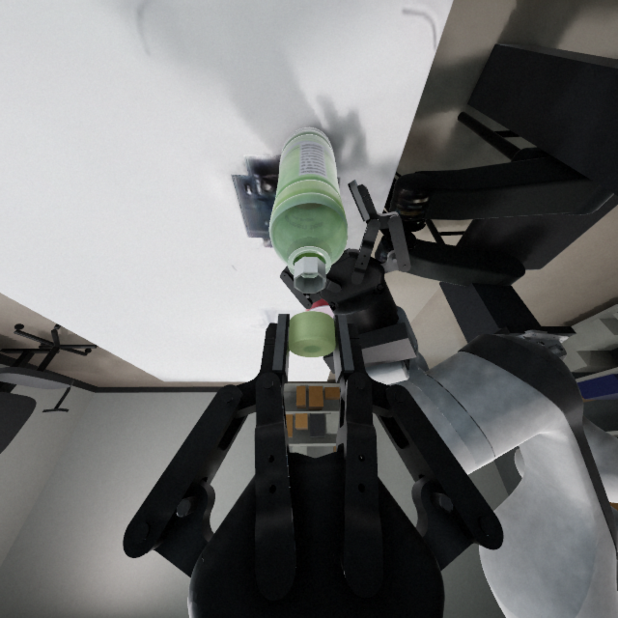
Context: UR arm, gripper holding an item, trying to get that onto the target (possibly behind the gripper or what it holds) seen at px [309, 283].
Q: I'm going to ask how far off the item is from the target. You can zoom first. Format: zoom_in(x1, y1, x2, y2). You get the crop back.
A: zoom_in(240, 240, 380, 380)
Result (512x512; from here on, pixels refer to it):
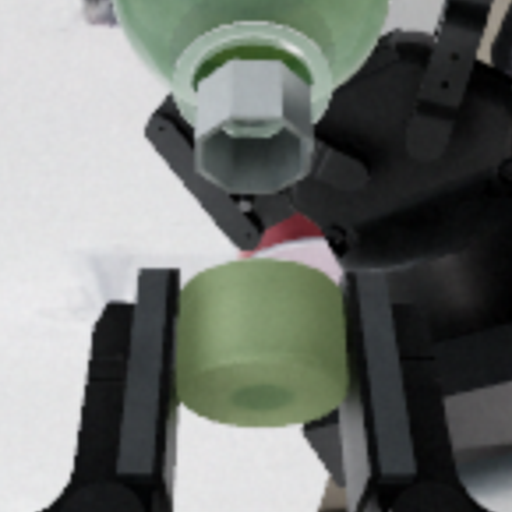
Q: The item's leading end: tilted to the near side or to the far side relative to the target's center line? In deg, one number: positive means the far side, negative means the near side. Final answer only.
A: 0
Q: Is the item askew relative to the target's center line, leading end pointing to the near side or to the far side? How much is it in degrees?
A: 0°
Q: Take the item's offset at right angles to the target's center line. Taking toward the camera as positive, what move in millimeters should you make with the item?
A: 7 mm
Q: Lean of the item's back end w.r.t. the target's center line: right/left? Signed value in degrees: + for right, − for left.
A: 0
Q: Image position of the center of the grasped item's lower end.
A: (260, 303)
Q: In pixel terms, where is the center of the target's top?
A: (253, 157)
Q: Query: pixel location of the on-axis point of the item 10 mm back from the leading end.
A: (261, 354)
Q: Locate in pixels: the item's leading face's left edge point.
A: (178, 304)
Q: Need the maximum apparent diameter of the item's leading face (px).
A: 165
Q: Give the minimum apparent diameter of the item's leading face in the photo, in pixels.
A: 84
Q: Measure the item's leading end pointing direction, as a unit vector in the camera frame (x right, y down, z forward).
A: [0.00, -0.82, 0.57]
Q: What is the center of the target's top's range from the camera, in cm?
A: 14.9 cm
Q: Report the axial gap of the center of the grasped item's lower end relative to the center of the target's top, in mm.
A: 29
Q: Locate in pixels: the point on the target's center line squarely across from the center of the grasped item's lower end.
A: (255, 283)
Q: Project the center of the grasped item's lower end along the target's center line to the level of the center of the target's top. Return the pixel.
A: (258, 179)
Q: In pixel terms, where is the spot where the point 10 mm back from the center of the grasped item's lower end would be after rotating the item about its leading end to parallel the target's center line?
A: (261, 354)
